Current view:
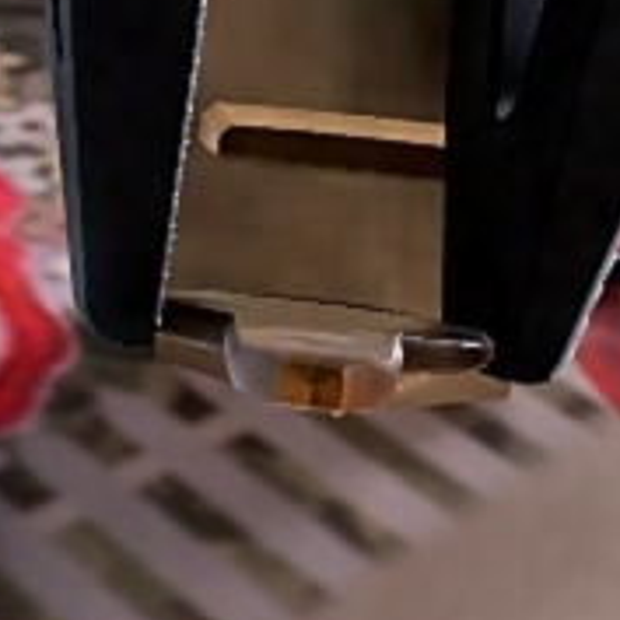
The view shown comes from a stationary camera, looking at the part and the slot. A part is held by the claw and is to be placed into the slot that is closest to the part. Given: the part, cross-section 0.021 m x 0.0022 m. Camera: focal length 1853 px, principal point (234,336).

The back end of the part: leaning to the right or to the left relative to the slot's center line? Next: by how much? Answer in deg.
0°

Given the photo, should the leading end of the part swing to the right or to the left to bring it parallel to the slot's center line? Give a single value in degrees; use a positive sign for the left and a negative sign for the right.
0

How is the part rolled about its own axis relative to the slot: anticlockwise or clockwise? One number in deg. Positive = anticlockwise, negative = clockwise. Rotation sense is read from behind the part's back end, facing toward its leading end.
-1

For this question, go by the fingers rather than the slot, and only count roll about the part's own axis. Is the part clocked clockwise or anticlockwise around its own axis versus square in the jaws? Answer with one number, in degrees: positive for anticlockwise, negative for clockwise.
-1

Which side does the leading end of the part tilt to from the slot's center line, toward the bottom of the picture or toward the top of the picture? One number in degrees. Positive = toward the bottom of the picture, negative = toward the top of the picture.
-1

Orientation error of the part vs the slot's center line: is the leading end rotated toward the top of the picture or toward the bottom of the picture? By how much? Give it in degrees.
1° up

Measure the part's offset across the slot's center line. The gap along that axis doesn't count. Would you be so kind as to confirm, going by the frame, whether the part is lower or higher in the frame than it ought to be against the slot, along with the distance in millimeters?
Lower, 11.2 mm

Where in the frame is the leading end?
(314,309)

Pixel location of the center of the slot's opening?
(364,144)

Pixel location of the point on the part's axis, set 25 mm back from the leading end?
(313,333)

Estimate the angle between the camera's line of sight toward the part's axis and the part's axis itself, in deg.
3

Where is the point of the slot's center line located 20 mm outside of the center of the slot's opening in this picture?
(371,124)

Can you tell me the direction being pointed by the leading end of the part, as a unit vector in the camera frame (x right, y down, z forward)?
[0.04, -0.07, 1.00]

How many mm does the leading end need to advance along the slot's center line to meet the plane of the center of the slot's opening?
Can't tell exactly from nearly end-on: roughly 0 to 8 mm. A look from the side would help.

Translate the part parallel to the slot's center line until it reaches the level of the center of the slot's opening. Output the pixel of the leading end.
(314,309)

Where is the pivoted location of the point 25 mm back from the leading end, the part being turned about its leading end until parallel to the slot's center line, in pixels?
(310,323)
